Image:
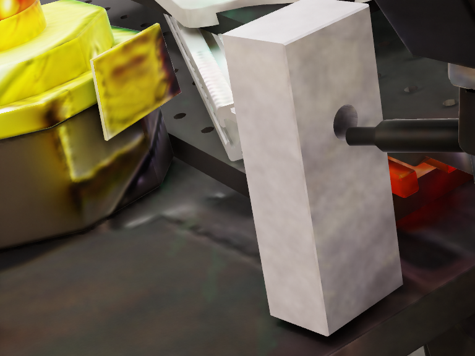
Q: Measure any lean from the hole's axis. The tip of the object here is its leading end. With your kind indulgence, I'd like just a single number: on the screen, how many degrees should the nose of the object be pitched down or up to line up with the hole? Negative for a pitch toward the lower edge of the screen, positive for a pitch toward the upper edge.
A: +10°
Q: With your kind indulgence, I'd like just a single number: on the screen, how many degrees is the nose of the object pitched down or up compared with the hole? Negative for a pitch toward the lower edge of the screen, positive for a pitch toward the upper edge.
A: -10°
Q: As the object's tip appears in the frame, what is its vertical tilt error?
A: Tip tilted down
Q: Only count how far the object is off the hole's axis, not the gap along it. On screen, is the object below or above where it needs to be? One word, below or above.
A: below
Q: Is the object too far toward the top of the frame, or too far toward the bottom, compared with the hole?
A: Too far toward the bottom
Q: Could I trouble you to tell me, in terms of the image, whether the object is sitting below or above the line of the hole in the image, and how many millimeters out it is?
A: Below, 4 mm
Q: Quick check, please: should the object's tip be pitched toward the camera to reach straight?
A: No
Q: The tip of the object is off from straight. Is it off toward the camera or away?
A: toward
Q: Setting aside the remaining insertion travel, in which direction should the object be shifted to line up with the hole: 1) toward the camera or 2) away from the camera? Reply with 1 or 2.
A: 2
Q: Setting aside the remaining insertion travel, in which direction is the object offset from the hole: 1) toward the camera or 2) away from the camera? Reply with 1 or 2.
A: 1
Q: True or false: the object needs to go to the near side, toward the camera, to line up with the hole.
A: False
